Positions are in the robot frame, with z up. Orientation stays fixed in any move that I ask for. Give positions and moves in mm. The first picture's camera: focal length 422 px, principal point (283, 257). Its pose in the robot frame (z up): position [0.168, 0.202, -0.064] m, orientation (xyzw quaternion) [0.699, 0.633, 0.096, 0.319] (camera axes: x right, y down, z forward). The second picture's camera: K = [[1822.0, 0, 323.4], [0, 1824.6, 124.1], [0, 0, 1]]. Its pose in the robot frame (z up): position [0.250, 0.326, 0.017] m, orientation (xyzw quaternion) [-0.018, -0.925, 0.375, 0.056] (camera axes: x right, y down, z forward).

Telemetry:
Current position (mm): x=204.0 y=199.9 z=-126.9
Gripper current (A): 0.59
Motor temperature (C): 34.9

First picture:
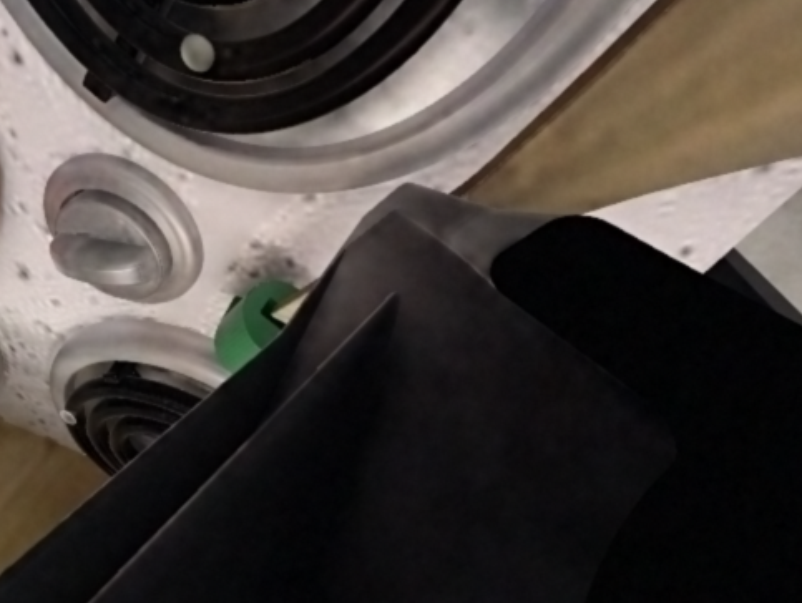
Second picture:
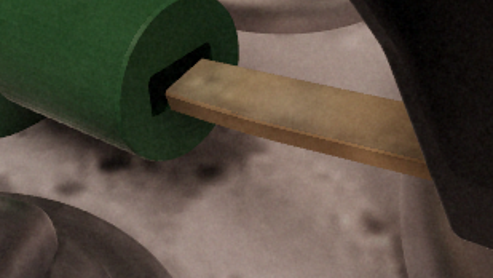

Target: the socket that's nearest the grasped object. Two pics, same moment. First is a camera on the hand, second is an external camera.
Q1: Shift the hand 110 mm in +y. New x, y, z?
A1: x=204.0 y=309.9 z=-126.9
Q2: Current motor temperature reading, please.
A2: 34.9 C
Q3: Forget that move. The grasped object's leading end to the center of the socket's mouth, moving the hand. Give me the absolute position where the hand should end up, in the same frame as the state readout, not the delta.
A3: x=204.7 y=198.7 z=-127.3
